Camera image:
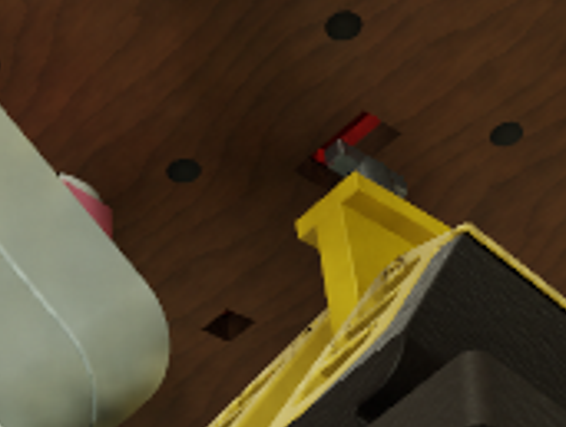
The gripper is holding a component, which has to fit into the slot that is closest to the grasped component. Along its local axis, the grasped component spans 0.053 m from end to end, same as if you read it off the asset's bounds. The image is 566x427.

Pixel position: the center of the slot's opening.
(346, 152)
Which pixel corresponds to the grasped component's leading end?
(364, 164)
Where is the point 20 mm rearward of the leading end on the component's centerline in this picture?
(383, 250)
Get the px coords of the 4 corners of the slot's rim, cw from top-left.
(292, 171), (365, 109), (401, 132), (329, 191)
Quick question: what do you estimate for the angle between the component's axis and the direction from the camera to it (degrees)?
44°
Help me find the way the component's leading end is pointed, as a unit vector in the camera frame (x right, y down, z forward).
[-0.12, -0.67, 0.74]
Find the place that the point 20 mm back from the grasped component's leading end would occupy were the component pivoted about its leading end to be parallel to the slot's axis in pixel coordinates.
(384, 253)
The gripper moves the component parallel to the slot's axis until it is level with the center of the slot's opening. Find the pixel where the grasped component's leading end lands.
(361, 148)
